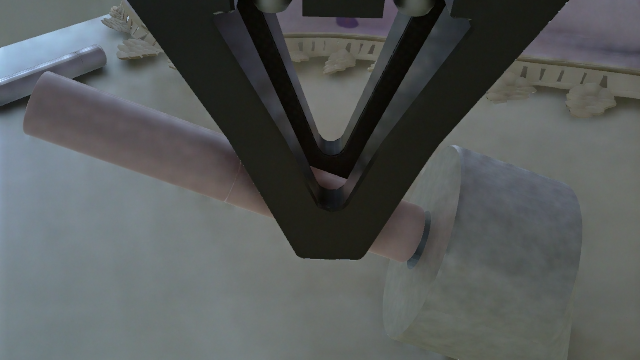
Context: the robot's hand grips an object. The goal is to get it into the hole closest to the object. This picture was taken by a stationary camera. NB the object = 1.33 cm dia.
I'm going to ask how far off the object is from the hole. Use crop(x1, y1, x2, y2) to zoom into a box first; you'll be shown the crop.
crop(230, 60, 530, 360)
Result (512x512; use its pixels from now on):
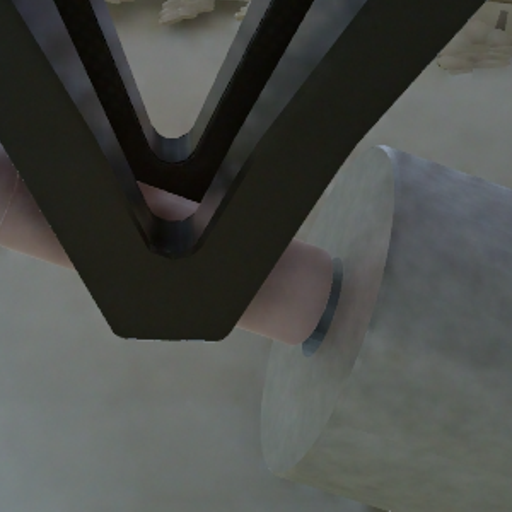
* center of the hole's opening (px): (321, 306)
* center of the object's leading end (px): (310, 298)
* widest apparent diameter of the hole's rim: 105 px
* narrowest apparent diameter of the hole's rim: 27 px
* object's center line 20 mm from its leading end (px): (169, 248)
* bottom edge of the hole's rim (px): (305, 357)
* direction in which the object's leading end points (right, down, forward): [0.92, 0.33, 0.21]
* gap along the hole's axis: 2 mm
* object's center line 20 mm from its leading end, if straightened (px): (165, 250)
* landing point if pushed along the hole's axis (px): (328, 304)
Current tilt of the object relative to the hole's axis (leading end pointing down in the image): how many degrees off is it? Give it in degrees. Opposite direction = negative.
+1.1
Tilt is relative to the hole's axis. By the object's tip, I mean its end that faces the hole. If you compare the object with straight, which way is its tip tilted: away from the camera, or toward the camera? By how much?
Away from the camera, 6.6 degrees
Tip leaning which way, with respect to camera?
Away from the camera.
